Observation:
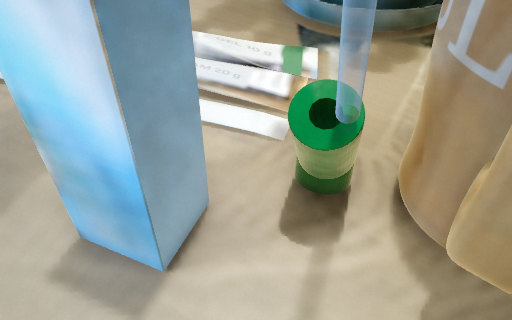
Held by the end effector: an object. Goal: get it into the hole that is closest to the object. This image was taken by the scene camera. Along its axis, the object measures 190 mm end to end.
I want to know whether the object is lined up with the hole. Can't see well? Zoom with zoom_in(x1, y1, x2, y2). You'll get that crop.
zoom_in(280, 40, 410, 170)
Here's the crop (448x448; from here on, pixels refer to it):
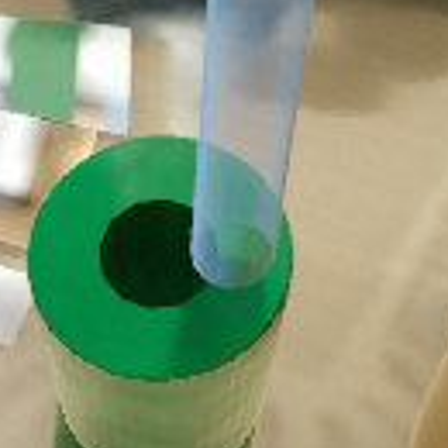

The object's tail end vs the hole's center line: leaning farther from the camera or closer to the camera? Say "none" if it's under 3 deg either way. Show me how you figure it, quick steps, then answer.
Leading end at (232, 254)
30 mm back along its center line: (257, 28)
If it were straight, that would be at (248, 107)
The difference has a component of 84.6 px farther from the camera
At about 11.64 px/mm, that's 84.6 / 11.64 = 7.3 mm
Its tail end leans asin(7.3 / 30) = 14° that way, so its leading end points closer to the camera
Answer: Farther

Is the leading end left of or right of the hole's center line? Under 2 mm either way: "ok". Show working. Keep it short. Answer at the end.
Leading end at (232, 254), hole at (158, 253)
Gap along the axis ≈ 3.9 mm
Pushed straight in, it lands at (230, 269)
Its miss has a component of 73.3 px right
Scale that way ≈ 10.22 px/mm
Offset = 73.3 / 10.22 = 7.2 mm
Answer: Right

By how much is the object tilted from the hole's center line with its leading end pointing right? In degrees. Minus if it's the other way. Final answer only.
-1

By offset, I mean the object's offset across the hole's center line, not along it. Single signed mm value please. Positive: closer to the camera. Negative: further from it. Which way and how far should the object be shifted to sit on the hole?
-1.6

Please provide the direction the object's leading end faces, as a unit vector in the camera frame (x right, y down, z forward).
[0.12, 0.49, 0.86]
